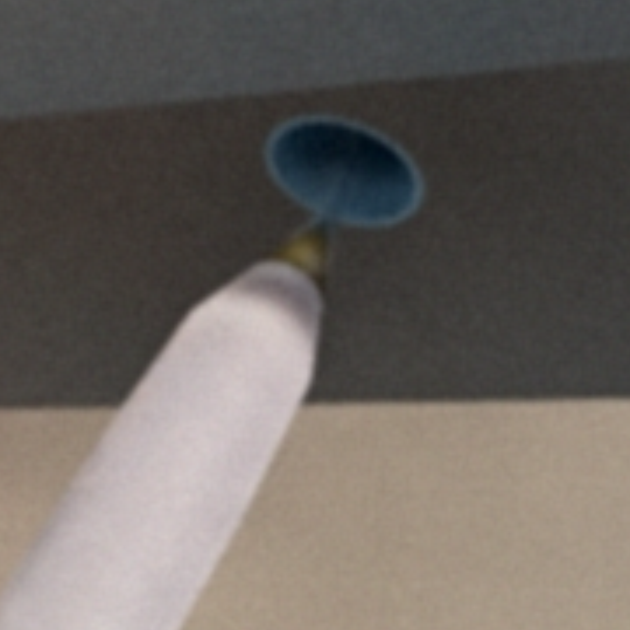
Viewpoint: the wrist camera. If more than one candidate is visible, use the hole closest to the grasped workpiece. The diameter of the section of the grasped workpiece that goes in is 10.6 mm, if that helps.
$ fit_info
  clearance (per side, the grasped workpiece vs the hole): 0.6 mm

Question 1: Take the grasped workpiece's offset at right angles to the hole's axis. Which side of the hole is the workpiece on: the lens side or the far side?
the lens side

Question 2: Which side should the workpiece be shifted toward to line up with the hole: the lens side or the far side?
the far side

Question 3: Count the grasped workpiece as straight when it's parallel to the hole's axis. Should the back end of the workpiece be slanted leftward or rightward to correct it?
It should be slanted rightward.

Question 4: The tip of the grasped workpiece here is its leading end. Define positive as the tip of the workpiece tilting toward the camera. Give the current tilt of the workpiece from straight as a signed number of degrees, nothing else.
-11.4
